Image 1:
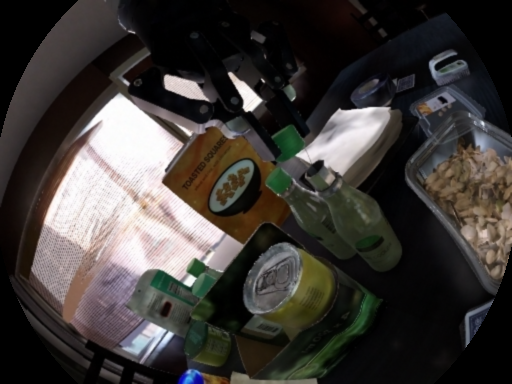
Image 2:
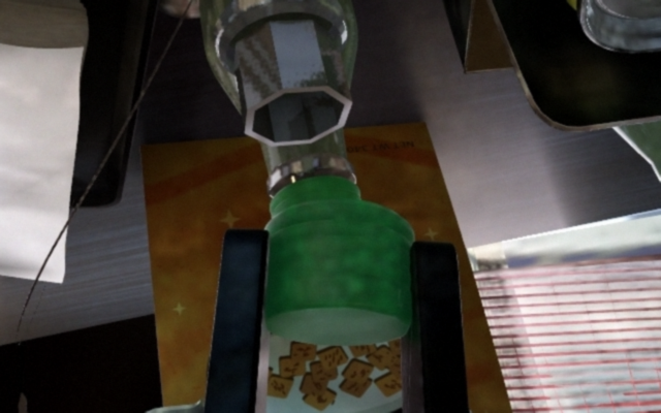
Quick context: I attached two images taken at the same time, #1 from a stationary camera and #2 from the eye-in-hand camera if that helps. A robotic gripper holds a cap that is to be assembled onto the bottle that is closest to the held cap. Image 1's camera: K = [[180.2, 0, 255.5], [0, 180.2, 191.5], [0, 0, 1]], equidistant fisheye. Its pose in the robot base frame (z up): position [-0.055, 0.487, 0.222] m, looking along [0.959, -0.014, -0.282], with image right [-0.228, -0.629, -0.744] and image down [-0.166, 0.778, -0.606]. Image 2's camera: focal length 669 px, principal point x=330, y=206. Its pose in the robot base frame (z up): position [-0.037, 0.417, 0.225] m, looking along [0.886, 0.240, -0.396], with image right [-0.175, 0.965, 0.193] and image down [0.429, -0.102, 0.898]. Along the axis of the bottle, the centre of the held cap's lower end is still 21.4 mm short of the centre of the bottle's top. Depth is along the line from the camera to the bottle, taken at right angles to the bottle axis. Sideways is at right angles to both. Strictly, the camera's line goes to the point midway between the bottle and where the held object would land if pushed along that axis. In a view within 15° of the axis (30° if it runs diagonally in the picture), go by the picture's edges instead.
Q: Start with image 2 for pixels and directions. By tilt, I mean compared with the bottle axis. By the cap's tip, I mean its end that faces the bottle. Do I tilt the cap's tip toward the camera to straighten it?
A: Yes.
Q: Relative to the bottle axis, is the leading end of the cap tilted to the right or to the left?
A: right
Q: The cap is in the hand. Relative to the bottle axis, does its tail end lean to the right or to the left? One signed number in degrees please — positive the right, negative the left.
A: -12
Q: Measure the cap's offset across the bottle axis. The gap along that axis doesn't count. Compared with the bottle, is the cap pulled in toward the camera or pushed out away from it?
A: Pushed out
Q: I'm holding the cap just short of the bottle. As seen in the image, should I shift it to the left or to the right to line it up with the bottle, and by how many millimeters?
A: To the left, 3.1 mm
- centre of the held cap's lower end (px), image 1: x=291, y=153
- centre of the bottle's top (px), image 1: x=314, y=168
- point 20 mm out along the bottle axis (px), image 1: x=297, y=151
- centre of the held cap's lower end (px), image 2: x=339, y=226
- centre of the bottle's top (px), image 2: x=298, y=118
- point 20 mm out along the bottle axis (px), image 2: x=318, y=216
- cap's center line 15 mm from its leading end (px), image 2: x=337, y=310
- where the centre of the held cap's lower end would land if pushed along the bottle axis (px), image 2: x=316, y=122
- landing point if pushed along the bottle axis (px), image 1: x=310, y=172
